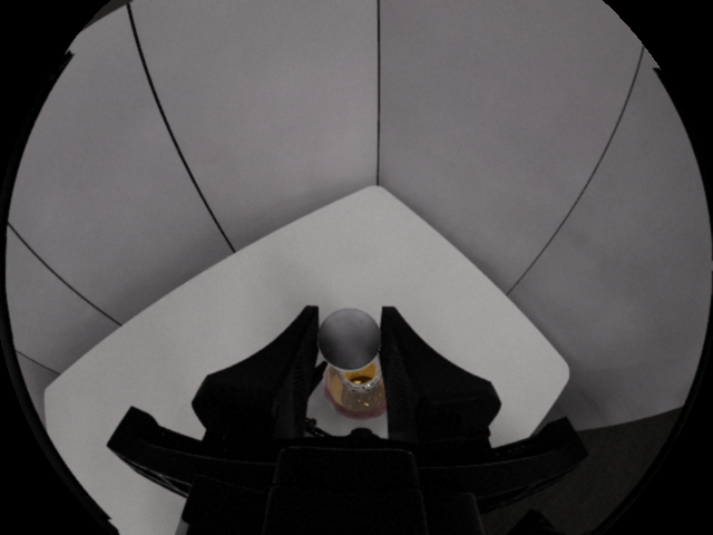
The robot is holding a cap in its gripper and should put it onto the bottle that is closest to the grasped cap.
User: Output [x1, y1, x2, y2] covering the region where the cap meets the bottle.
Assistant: [290, 300, 410, 420]
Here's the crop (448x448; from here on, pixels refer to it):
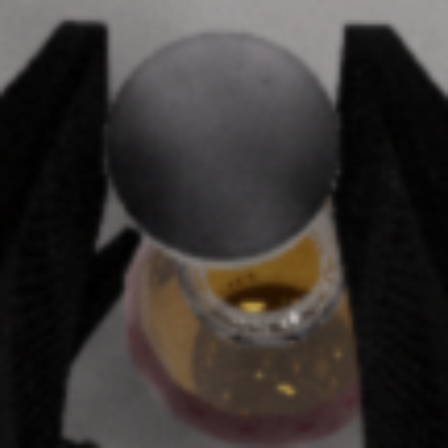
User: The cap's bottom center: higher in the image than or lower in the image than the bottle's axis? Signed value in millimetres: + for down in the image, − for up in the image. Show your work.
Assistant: Bottom at (224, 160), bottle at (261, 243)
Gap along the axis ≈ 26.2 mm
Pushed straight on, it lands at (234, 209)
Its miss has a component of 34.9 px up in the image
Scale that way ≈ 5.87 px/mm
Offset = 34.9 / 5.87 = 5.9 mm
So: -5.9
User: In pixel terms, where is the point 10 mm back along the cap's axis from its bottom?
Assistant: (222, 145)
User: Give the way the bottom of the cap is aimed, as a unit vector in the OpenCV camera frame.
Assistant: [0.00, 0.48, 0.88]
